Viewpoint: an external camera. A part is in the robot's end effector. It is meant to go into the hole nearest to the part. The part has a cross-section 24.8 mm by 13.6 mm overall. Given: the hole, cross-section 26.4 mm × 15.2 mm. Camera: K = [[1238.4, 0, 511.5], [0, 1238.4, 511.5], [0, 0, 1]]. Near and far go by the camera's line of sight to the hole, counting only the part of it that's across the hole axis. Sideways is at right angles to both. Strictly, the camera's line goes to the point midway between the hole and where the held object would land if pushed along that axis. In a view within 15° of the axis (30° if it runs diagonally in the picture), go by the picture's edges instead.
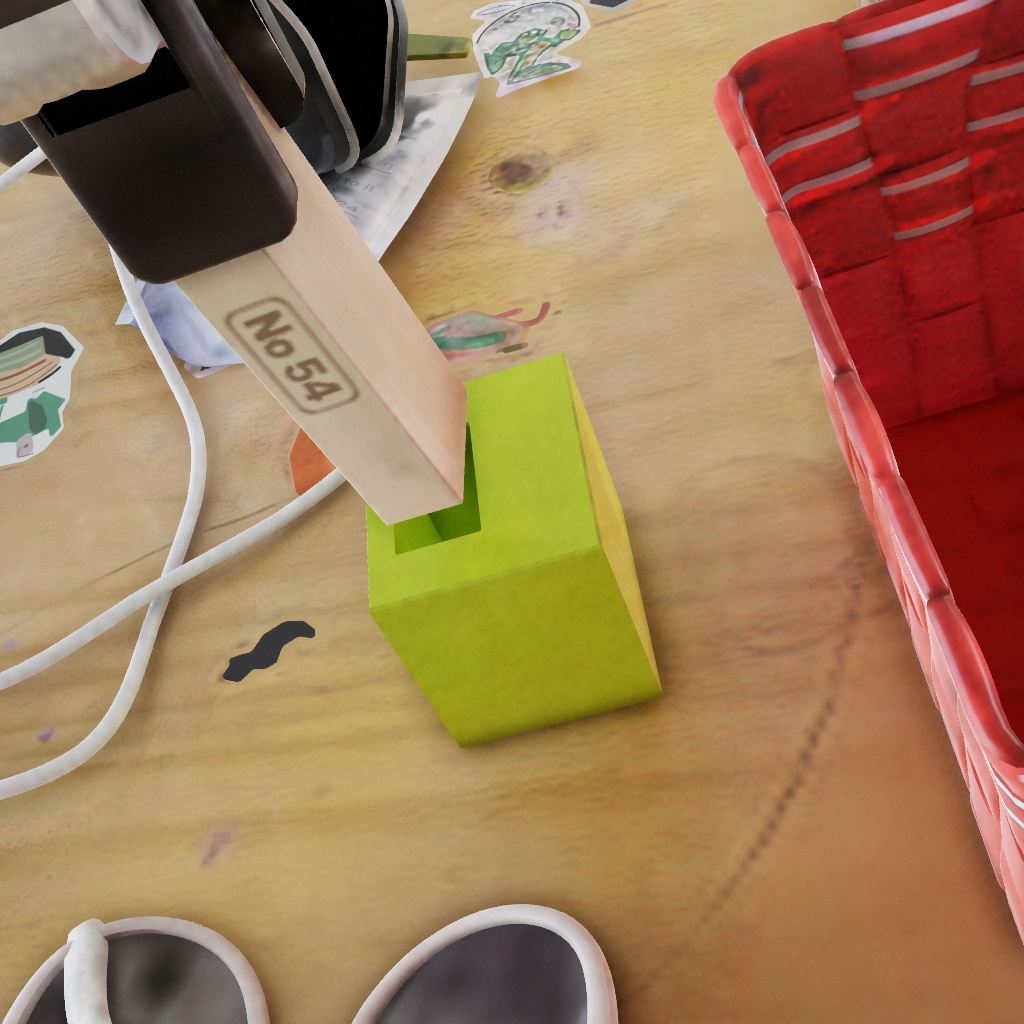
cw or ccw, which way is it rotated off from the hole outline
cw
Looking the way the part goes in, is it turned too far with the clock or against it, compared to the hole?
With it
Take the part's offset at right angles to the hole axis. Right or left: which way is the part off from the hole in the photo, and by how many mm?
Right, 2 mm
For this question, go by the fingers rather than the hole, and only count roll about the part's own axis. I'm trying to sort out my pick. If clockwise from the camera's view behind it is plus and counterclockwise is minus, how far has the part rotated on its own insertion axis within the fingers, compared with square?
7°
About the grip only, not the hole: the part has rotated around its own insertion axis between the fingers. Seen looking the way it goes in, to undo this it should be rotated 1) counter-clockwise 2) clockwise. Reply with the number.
1
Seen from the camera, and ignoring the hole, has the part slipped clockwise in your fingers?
Yes
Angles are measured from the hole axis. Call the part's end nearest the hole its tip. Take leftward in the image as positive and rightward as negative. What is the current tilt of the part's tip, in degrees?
-8°
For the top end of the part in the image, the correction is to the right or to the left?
right
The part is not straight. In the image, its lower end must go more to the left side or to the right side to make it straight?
left
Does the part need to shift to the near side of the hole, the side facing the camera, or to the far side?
far
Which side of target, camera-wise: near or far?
Near.
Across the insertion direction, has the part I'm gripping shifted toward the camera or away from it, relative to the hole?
It has shifted toward the camera.
